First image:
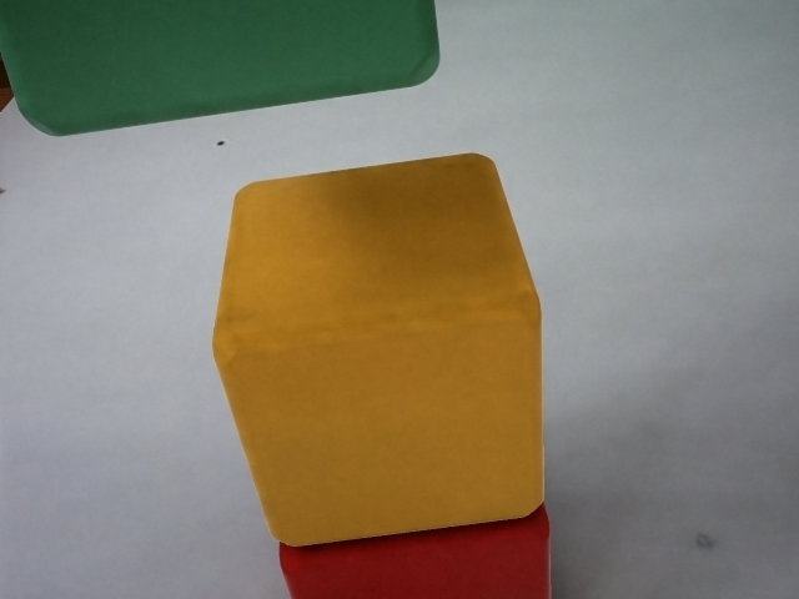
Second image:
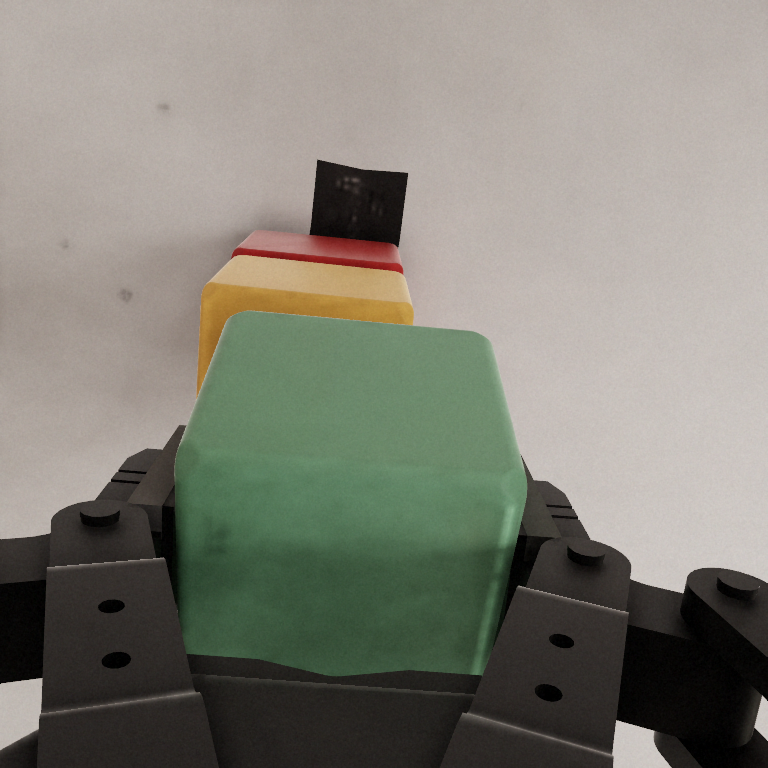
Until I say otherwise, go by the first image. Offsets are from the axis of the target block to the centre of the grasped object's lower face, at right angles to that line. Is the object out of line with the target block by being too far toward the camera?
Yes
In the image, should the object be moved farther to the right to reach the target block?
Yes
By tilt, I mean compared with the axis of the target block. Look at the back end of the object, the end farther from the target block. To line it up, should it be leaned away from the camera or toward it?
Toward it
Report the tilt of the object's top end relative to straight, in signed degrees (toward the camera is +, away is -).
-12°
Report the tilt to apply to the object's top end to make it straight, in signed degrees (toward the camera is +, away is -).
+12°
